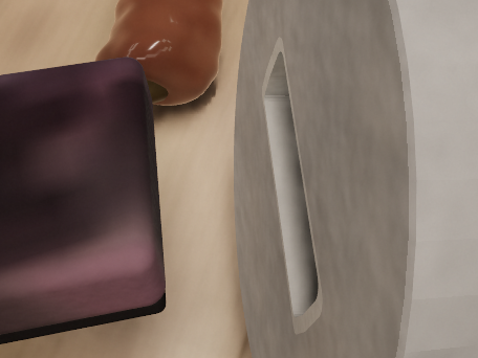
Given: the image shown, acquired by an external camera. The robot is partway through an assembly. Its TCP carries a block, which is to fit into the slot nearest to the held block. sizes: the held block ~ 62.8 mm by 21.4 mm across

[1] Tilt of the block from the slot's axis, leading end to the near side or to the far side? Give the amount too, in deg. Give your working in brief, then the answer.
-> If it were straight, the block would be seen about 85° from end-on
It's seen about 96° from end-on
Its tail end leans 96 - 85 = 11° to the far side, so its leading end points to the near side
=> near side, 11°
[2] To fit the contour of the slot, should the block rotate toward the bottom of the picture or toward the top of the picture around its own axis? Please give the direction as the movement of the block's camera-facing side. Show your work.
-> Across its leading end, its midline runs from (149, 83) to (163, 287)
Matched to the slot, that would run from (142, 61) to (170, 303)
So it's rolled about 15° toward the top of the picture
=> down
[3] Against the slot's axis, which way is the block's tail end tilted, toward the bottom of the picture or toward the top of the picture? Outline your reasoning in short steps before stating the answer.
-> Leading end at (155, 172)
30 mm back along its center line: (16, 196)
If it were straight, that would be at (8, 174)
The difference has a component of 22.0 px toward the bottom of the picture
At about 4.66 px/mm, that's 22.0 / 4.66 = 4.7 mm
Its tail end leans asin(4.7 / 30) = 9° that way, so its leading end points toward the top of the picture
=> down
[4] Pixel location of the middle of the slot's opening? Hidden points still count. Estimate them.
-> (287, 180)
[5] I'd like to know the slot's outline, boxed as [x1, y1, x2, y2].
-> [263, 44, 320, 324]
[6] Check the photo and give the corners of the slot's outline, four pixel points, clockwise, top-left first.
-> (281, 44), (320, 295), (294, 324), (263, 94)
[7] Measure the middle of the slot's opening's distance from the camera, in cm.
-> 16.7 cm
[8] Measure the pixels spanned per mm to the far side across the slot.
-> 1.1
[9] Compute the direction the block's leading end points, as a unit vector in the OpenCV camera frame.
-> [0.98, -0.17, 0.14]
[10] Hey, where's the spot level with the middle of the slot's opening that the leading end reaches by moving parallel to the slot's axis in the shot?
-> (287, 171)
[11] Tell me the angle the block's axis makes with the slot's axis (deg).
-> 14°
